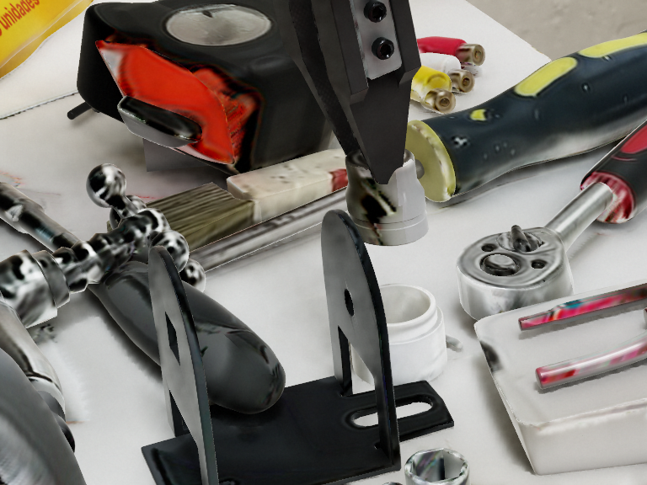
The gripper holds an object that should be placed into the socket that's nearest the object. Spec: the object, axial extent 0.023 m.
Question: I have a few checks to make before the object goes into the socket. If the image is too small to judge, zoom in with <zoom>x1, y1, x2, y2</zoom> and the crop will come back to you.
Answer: <zoom>250, 160, 520, 430</zoom>
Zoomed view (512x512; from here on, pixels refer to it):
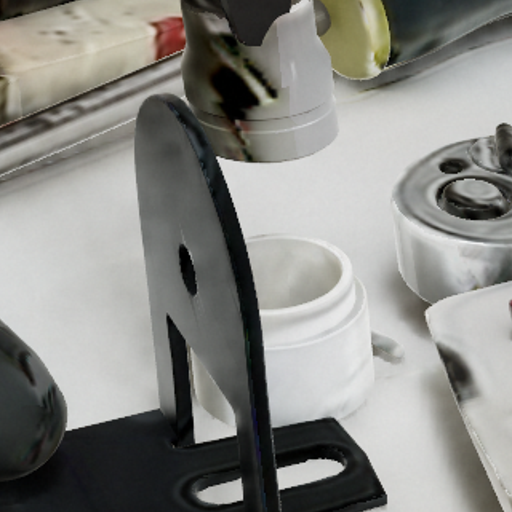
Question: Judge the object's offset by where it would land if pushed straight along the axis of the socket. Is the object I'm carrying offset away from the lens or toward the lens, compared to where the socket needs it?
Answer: It's offset toward the lens.
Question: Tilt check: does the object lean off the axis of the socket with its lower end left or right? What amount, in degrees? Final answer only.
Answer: Right, 1 degree
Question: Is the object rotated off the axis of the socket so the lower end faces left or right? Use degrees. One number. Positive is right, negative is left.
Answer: +1
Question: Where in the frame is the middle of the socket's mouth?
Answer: [272, 272]
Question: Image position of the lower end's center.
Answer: [265, 135]
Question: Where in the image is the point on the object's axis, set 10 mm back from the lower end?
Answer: [260, 72]
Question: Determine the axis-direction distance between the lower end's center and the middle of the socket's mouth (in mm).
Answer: 29 mm
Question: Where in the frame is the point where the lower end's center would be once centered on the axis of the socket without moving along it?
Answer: [260, 97]
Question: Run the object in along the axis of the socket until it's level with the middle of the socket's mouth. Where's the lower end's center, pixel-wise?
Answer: [277, 313]
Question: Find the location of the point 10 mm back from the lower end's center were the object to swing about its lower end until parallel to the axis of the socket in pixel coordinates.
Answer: [261, 72]
